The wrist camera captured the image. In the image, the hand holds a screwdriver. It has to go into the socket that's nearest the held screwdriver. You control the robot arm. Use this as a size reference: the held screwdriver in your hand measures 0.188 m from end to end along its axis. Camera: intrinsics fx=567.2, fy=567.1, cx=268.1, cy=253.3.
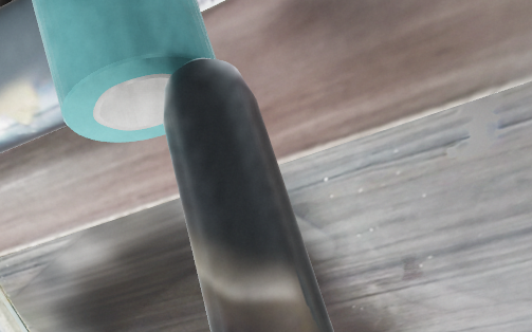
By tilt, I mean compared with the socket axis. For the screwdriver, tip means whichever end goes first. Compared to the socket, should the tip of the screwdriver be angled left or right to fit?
Left.
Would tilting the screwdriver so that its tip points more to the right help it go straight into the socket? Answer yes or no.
no
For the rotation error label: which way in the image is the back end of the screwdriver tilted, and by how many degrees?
Left, 2°
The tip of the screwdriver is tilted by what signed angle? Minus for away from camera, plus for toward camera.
-15°
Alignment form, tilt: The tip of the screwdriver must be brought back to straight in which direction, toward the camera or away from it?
The tip must be brought back 15° toward the camera.
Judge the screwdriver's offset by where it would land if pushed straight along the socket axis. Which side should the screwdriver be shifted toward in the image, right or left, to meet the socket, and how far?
Left, 13 mm
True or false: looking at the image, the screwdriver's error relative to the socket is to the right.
True
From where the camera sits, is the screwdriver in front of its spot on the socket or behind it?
in front
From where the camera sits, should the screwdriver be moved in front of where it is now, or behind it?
behind
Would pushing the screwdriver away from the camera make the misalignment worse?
No
